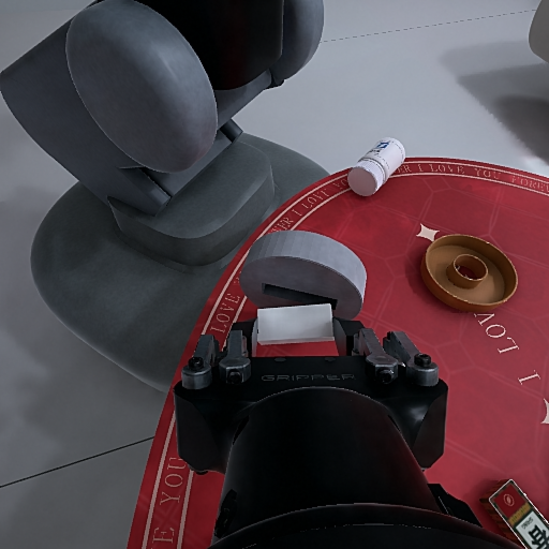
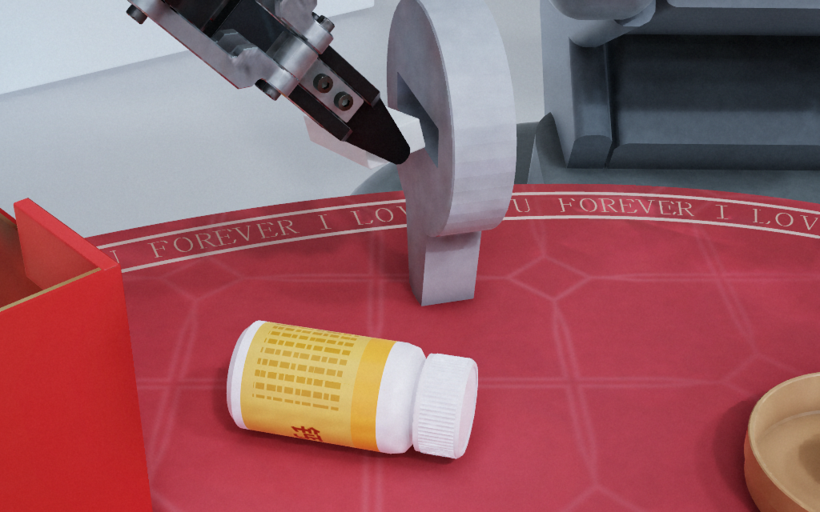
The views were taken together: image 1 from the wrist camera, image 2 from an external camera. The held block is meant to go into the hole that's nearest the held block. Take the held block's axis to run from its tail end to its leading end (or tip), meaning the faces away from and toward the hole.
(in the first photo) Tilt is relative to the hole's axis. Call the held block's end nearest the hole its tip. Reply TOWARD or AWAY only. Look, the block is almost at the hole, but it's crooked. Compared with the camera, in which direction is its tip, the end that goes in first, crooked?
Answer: TOWARD

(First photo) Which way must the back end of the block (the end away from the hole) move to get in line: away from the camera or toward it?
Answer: Toward it

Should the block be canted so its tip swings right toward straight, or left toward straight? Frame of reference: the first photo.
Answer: Right

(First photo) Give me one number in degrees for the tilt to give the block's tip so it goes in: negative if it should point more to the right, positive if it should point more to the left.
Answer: -15.8°

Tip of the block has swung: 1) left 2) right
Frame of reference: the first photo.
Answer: 1

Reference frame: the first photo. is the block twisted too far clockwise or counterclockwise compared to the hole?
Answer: counterclockwise

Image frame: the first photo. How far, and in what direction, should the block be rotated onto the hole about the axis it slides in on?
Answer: 10.4 degrees clockwise

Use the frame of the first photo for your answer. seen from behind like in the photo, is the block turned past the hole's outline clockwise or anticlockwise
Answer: anticlockwise
